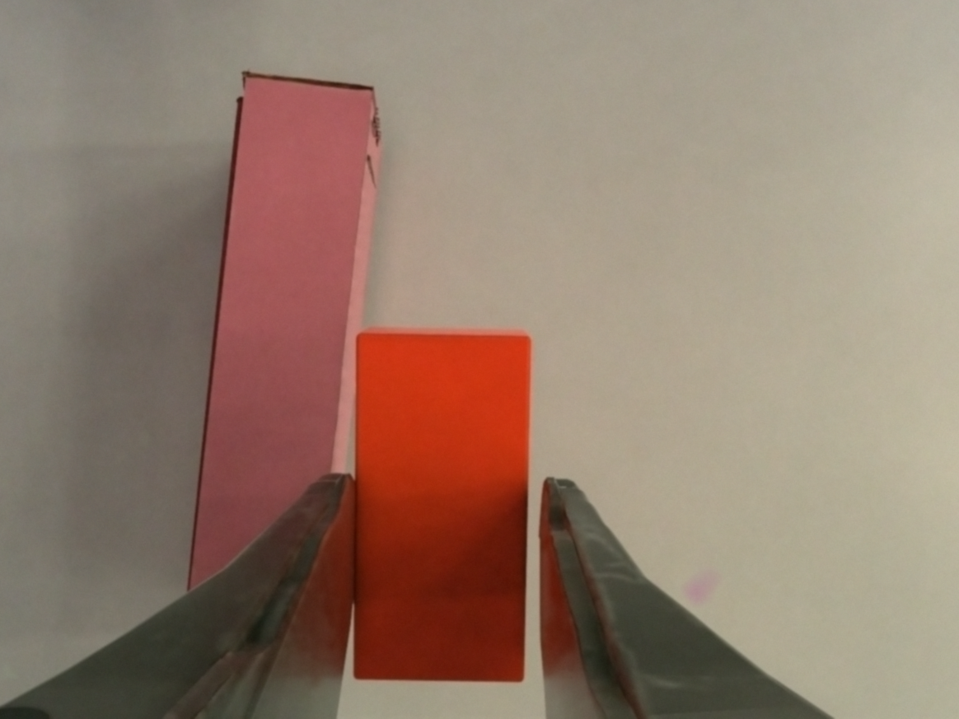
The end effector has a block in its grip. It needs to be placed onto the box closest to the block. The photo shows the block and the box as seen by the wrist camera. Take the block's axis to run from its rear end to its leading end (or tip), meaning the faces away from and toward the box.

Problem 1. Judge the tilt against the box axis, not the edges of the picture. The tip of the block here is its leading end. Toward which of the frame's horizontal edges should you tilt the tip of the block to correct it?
Toward the bottom edge
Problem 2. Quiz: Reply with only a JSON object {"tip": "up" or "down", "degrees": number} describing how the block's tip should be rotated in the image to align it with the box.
{"tip": "down", "degrees": 3}
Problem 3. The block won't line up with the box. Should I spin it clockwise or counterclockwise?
Spin it 5° clockwise.
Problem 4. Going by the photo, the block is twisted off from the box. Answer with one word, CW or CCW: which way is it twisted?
CCW
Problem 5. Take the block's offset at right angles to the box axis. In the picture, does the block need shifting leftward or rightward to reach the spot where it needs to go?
It needs shifting leftward.
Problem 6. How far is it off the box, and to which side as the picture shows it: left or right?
33.8 mm to the right
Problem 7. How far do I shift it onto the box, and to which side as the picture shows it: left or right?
33.8 mm to the left
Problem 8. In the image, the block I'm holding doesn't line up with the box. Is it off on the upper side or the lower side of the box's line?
lower
